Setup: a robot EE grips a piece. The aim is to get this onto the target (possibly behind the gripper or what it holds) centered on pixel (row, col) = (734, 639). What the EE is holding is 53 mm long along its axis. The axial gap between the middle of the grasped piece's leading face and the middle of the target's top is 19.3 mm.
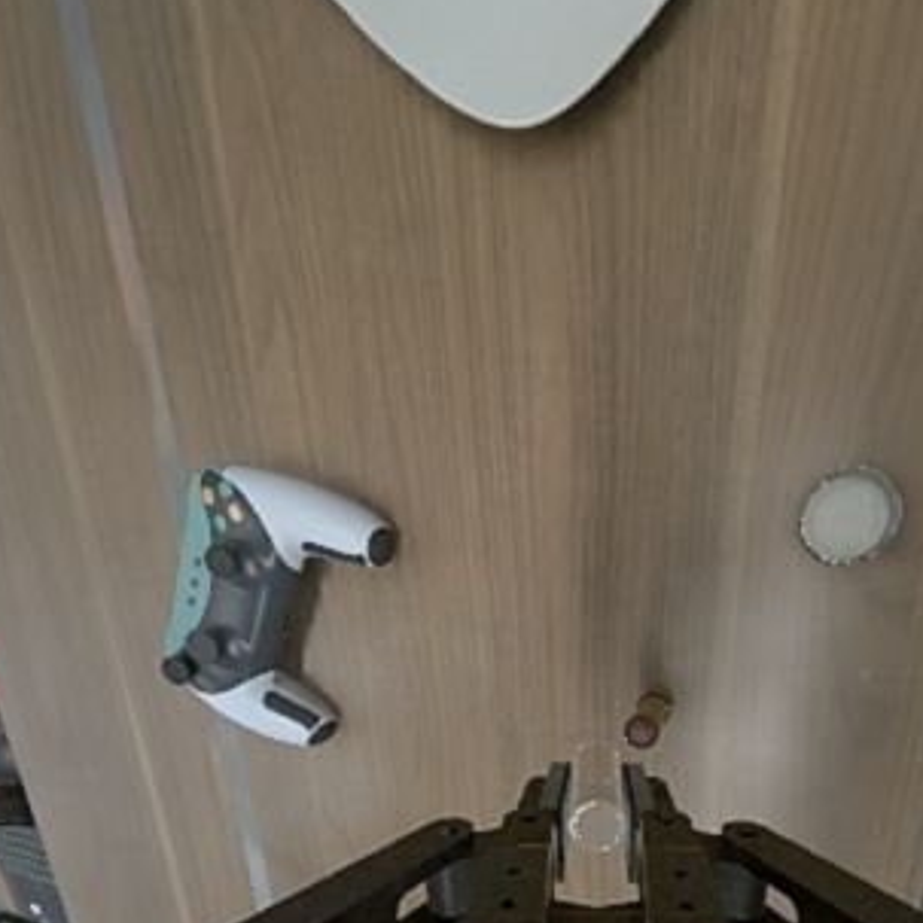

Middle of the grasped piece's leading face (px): [595, 761]
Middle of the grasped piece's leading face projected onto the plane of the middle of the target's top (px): [607, 745]
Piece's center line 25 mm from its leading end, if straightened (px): [577, 786]
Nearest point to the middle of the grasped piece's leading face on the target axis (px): [631, 749]

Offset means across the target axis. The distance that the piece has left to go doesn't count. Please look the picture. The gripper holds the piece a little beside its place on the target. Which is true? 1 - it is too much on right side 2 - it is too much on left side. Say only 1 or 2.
2

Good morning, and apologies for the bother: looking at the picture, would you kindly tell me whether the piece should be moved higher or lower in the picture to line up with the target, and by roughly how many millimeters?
Higher, by 6.2 mm

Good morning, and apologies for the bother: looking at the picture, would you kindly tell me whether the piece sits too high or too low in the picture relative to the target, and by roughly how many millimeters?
Too low, by 6.2 mm

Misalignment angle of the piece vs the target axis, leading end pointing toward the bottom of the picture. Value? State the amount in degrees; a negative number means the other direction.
0

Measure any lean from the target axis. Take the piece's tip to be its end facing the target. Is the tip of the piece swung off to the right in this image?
No.
